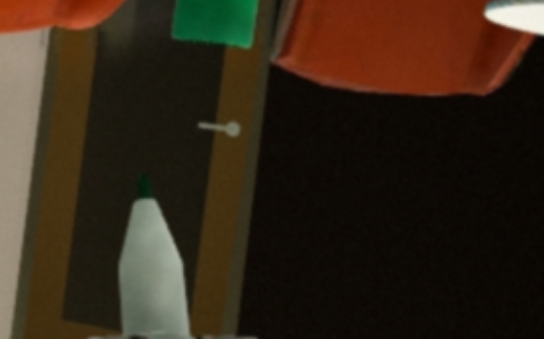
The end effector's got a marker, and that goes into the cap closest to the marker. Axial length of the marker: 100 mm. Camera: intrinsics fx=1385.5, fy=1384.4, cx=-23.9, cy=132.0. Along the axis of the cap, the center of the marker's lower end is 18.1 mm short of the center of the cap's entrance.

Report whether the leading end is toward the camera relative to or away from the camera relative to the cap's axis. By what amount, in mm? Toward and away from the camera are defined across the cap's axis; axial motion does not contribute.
Can't tell exactly from this view: somewhere between 21.0 mm toward and 6.0 mm away. A closer look or another angle would help.

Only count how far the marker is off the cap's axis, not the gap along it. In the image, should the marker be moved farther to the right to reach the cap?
Yes

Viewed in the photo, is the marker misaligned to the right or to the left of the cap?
Left

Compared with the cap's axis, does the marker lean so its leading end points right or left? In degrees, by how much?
left, 12 degrees

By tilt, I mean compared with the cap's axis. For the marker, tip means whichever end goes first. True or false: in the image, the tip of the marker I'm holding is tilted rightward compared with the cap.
False

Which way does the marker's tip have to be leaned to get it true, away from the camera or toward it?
Toward

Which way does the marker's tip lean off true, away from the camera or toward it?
Away
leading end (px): (142, 168)
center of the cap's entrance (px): (210, 42)
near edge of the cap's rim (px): (211, 41)
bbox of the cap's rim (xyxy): [176, 38, 245, 47]
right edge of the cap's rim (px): (246, 47)
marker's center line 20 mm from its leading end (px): (153, 308)
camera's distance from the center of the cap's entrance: 18.9 cm
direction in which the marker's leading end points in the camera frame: [-0.02, -0.89, 0.45]
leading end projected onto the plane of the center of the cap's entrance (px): (160, 36)
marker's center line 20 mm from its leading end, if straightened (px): (122, 313)
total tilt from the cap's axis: 31 degrees
